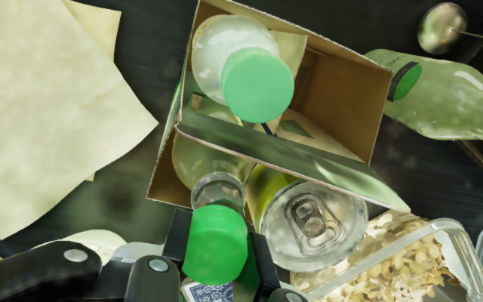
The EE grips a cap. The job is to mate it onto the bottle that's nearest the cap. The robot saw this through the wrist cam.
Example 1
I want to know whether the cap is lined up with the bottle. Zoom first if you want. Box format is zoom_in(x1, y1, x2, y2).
zoom_in(180, 170, 310, 300)
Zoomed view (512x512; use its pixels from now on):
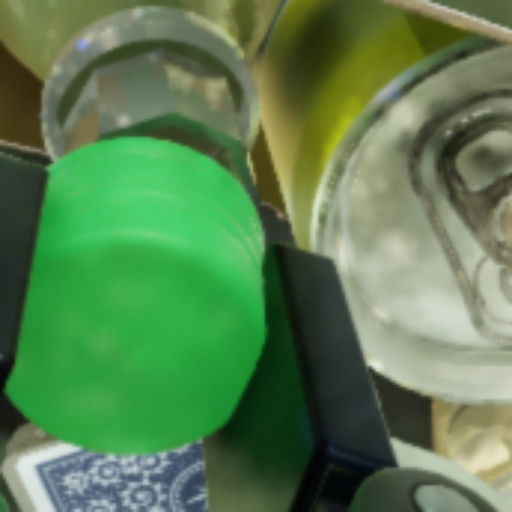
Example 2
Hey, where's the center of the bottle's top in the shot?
(163, 198)
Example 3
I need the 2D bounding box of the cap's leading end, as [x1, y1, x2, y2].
[14, 130, 260, 337]
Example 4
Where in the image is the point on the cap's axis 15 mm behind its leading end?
(129, 331)
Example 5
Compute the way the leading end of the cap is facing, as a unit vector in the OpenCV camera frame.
[-0.02, -0.37, 0.93]
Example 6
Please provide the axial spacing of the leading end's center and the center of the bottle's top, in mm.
3.2 mm
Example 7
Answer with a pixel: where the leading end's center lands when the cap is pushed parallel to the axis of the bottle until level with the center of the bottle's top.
(136, 220)
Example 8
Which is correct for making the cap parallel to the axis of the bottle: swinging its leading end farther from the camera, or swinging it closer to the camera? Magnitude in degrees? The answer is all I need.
closer, 1°
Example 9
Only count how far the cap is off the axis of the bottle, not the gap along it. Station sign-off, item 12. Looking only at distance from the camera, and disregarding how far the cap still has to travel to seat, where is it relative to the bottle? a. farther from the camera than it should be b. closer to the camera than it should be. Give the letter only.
a
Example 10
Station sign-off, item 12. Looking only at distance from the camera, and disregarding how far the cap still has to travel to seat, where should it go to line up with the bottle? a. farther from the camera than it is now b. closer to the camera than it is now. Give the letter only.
b
